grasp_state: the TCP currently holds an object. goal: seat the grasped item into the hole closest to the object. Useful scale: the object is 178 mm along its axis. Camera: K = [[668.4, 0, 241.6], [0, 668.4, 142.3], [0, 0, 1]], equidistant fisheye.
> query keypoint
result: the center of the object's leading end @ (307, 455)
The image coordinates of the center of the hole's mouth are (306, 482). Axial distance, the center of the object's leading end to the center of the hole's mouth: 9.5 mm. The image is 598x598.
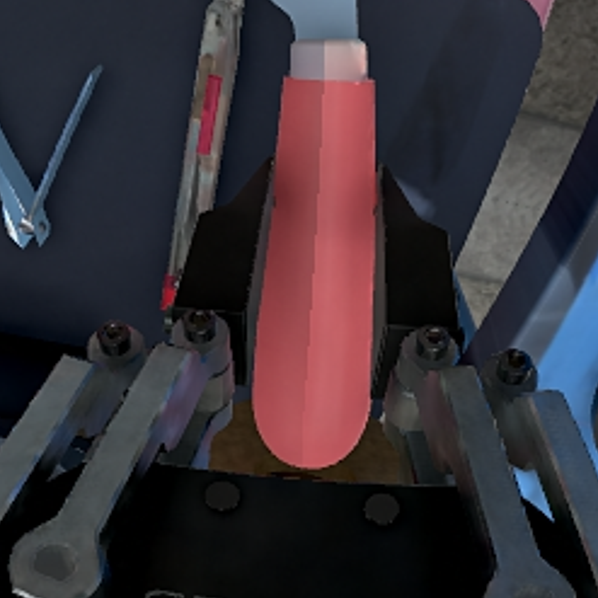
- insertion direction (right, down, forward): [-0.12, 0.91, 0.41]
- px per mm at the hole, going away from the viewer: 2.6
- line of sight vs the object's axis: 52°
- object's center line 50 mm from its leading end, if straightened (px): (345, 321)
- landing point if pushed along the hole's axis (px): (301, 475)
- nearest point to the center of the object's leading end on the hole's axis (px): (313, 462)
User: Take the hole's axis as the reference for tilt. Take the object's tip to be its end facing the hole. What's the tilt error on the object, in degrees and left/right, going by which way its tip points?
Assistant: 10° right
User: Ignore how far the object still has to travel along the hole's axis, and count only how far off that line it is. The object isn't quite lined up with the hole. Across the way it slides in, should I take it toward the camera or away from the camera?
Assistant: toward
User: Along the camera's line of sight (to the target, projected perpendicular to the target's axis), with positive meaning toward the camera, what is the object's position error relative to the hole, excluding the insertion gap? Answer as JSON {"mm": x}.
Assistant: {"mm": -1.9}
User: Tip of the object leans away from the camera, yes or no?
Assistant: No
